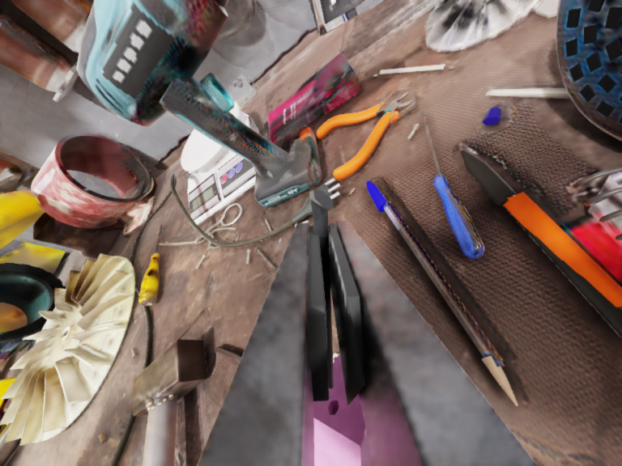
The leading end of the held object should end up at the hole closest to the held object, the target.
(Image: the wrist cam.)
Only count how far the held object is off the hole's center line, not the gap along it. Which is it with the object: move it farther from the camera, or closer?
Move it farther from the camera, 1.6 mm.

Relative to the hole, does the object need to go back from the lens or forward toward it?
Back from the lens, 1.6 mm.

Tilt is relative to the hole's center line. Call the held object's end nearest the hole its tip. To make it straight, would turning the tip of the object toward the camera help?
Yes
